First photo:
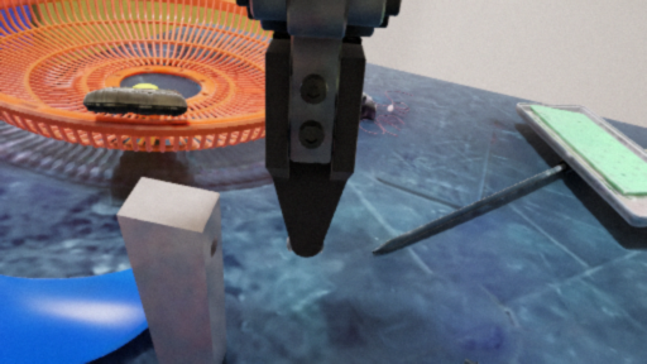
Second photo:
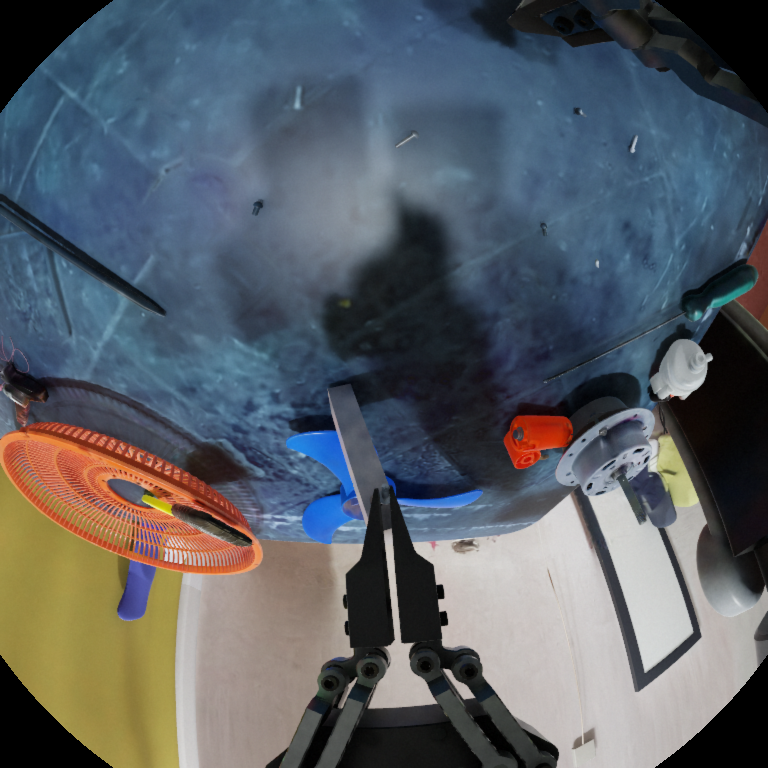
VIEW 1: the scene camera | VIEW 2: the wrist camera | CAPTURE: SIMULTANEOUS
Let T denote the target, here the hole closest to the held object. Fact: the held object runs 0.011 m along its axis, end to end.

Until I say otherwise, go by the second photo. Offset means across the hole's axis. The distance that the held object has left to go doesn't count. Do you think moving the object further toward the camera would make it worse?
Yes

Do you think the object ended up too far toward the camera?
Yes

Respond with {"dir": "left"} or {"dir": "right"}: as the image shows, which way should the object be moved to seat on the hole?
{"dir": "left"}

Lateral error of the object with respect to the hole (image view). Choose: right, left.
Right
